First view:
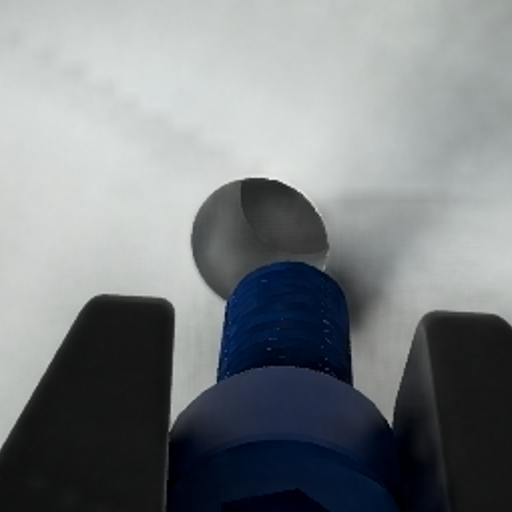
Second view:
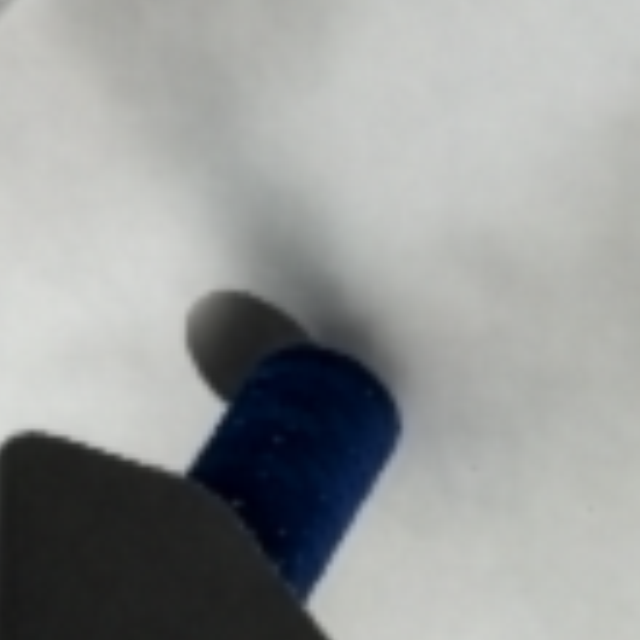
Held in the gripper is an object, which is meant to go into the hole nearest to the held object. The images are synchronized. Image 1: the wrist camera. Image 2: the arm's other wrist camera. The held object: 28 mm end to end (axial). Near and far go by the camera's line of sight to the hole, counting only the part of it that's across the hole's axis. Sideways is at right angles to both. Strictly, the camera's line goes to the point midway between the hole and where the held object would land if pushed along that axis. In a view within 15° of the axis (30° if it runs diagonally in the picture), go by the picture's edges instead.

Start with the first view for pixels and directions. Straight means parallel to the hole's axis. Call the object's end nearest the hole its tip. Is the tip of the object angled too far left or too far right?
Too far left

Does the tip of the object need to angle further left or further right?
Further right

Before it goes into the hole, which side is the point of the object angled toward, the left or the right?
It's angled toward the left.

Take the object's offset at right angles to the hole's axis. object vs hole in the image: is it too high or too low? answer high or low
low

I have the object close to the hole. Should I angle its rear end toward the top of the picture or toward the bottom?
Top

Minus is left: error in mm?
2.1 mm

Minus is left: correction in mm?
-2.1 mm
